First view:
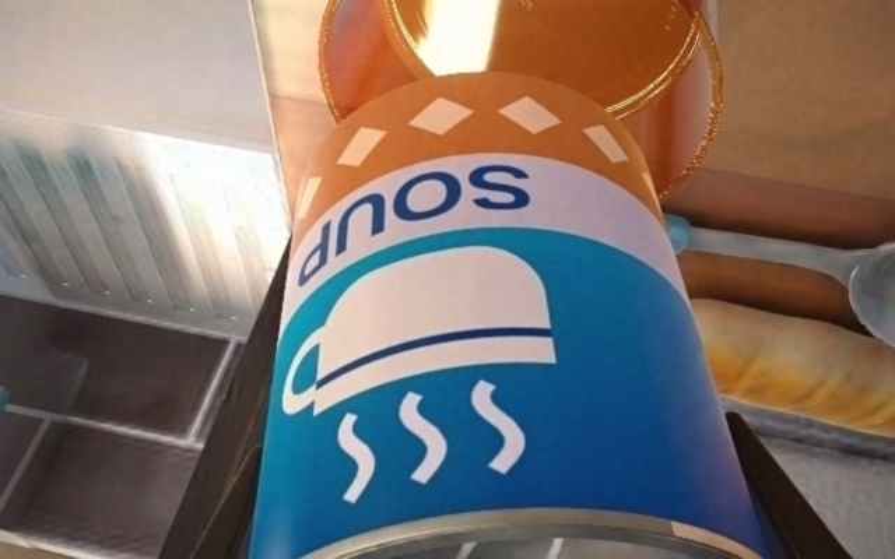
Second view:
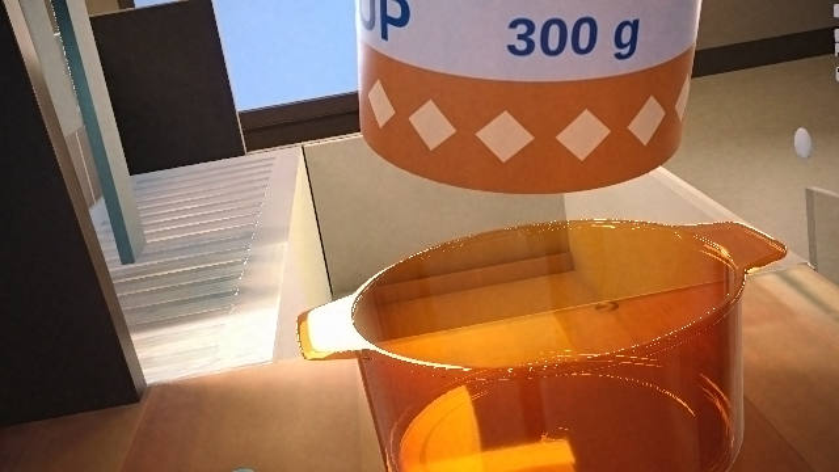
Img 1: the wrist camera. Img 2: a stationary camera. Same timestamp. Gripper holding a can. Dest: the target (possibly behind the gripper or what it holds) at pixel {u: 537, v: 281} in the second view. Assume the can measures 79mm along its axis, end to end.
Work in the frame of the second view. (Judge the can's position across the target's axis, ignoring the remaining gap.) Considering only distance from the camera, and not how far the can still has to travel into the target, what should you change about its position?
Move it closer to the camera
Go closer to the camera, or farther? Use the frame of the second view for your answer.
Closer.
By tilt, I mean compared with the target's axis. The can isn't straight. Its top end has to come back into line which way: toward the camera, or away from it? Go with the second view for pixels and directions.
away
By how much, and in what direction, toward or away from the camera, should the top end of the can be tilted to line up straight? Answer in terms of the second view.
13° away from the camera
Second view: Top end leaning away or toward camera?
toward
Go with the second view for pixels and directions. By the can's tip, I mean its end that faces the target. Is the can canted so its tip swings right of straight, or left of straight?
Left
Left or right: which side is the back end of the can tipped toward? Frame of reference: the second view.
Right
